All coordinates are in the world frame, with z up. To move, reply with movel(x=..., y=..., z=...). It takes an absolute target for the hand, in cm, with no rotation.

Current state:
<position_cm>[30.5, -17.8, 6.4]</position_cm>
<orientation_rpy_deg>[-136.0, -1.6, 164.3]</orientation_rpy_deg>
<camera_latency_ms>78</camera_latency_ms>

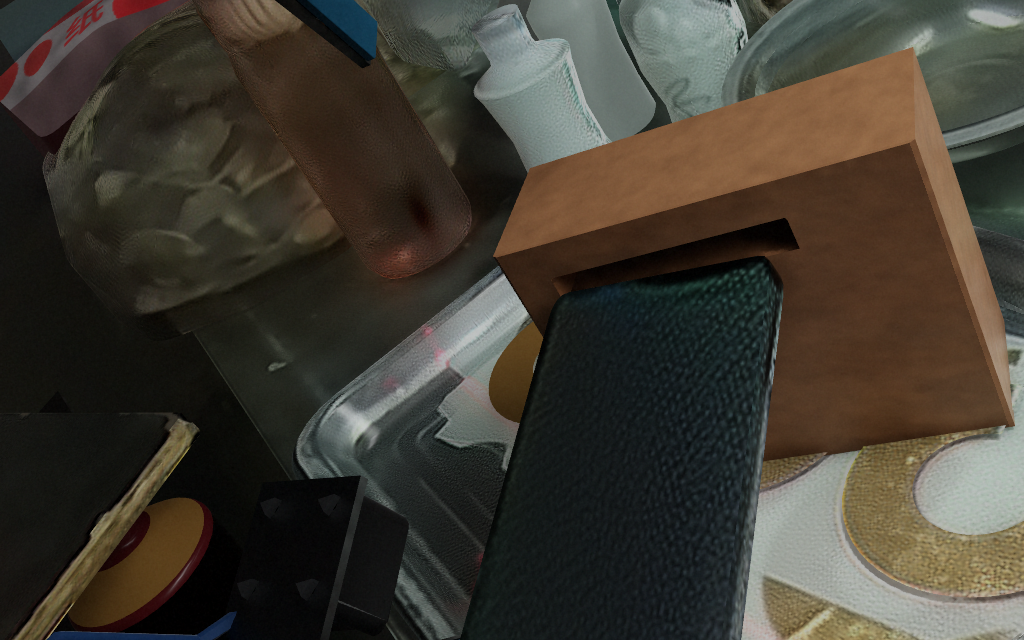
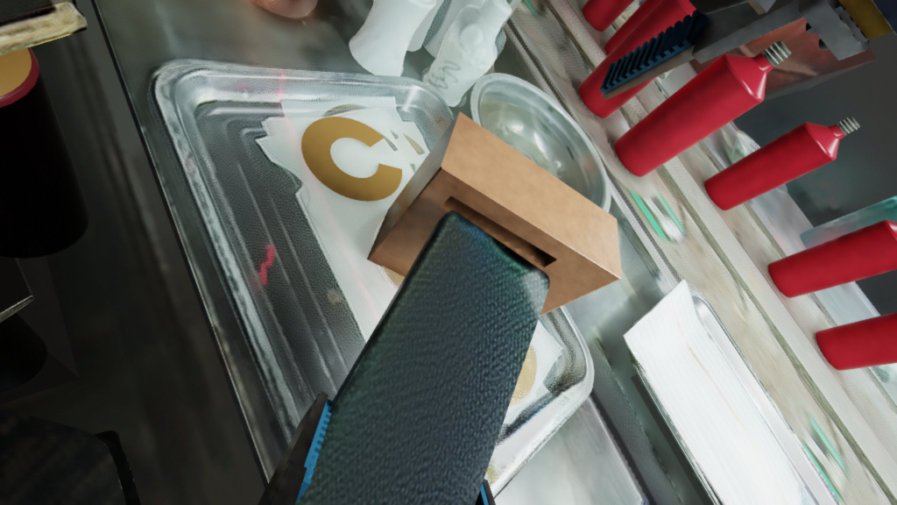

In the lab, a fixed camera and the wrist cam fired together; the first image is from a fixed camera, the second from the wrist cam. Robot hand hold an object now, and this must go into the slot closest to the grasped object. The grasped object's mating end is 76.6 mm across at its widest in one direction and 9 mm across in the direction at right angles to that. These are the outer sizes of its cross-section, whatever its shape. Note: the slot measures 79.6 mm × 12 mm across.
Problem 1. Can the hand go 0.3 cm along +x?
movel(x=30.8, y=-17.8, z=6.4)
